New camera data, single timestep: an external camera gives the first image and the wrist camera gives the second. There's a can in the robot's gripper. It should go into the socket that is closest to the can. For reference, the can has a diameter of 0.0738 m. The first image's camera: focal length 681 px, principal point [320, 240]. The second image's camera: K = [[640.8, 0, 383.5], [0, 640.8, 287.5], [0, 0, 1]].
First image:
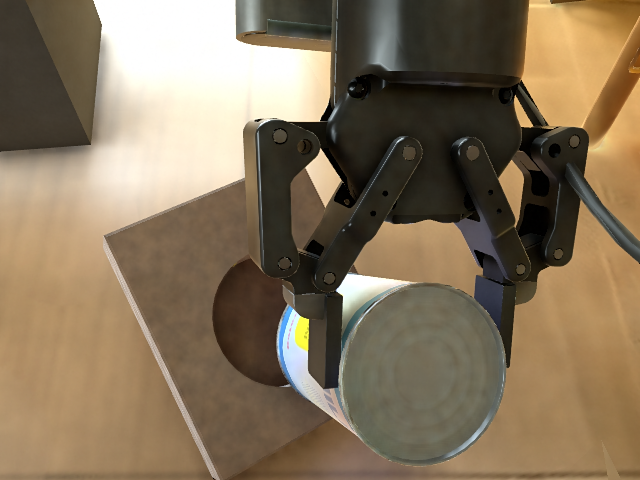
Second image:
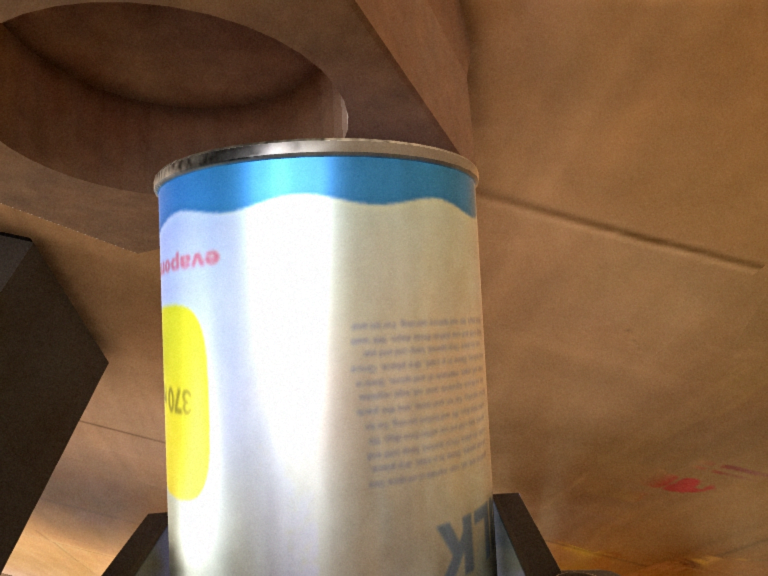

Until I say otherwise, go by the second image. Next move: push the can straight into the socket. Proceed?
Not yet. Swing the can's tail end 2 degrees to the left and 12 degrees nearer to the camera, pivoting on its leading end. Shift the can 32.9 mm to the left and 9.7 mm nearer to the camera. Then guide it straight in.
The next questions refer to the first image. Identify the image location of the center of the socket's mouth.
[282, 315]
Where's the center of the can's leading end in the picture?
[342, 340]
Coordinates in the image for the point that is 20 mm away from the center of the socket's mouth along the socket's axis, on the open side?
[292, 311]
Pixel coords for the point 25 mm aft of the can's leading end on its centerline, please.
[358, 346]
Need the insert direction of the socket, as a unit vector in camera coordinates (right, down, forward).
[-0.30, 0.21, 0.93]
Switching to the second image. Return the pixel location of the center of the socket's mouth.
[170, 125]
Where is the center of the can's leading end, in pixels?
[320, 183]
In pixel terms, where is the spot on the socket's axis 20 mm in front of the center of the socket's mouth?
[167, 212]
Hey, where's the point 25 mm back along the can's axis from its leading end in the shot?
[324, 288]
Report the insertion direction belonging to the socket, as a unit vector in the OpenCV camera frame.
[-0.06, -0.96, 0.26]
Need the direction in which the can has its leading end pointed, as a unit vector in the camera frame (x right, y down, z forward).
[-0.05, -1.00, 0.05]
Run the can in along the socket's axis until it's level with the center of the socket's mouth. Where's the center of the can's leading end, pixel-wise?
[319, 152]
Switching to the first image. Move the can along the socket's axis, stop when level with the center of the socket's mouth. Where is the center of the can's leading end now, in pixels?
[337, 341]
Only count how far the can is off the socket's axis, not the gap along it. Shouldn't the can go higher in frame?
Yes
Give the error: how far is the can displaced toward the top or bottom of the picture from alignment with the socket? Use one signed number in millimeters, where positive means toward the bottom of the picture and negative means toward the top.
+22.4 mm
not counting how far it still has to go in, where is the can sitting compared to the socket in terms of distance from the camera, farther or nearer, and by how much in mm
farther, 25.9 mm
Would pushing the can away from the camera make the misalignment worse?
Yes
